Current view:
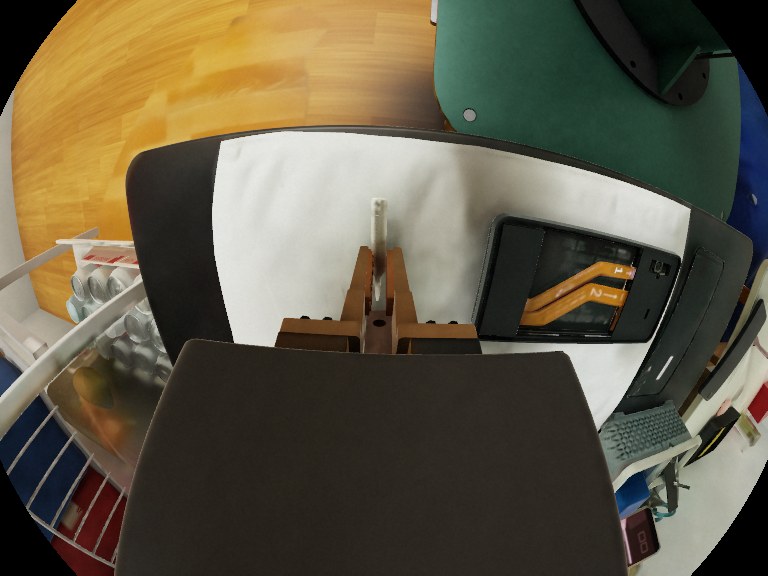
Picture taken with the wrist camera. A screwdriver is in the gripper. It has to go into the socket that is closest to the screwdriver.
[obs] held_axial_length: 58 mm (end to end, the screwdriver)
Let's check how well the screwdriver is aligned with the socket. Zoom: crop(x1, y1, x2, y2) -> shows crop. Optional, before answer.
crop(310, 230, 420, 340)
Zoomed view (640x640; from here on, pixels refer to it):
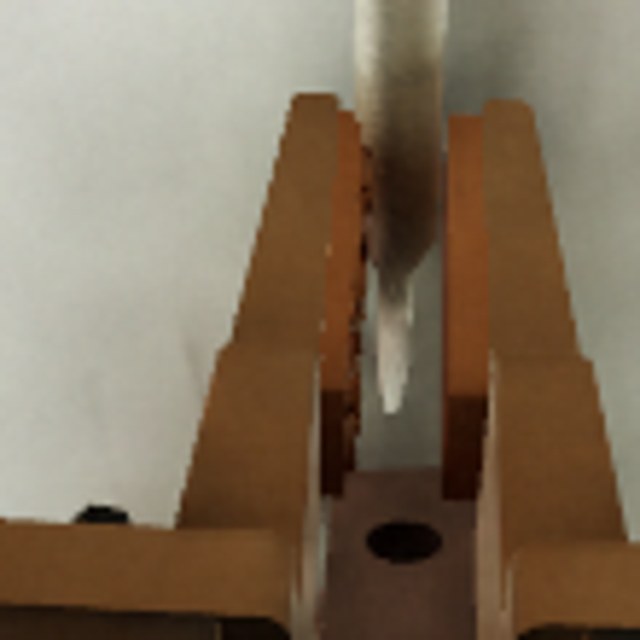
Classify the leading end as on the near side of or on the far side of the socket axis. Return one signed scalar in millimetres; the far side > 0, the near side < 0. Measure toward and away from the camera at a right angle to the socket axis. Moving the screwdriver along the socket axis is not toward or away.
9.0
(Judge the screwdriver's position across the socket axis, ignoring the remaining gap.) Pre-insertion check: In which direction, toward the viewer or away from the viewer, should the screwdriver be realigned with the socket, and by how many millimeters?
Toward the viewer, 9.0 mm
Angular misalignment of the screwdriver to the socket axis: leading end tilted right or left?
left
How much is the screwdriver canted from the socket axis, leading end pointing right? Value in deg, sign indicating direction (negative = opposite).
-10.0
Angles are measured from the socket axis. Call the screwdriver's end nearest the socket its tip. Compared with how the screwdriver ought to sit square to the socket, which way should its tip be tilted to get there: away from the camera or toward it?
Away from the camera
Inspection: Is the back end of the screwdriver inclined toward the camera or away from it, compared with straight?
The back end is inclined 16.0° away from the camera.
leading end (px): (391, 409)
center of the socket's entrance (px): (403, 541)
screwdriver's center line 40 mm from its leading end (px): (399, 19)
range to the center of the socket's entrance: 16.4 cm
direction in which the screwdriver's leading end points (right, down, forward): [-0.03, 0.84, 0.54]
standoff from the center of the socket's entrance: 9.1 mm
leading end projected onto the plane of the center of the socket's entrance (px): (402, 465)
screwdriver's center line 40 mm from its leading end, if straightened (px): (331, 99)
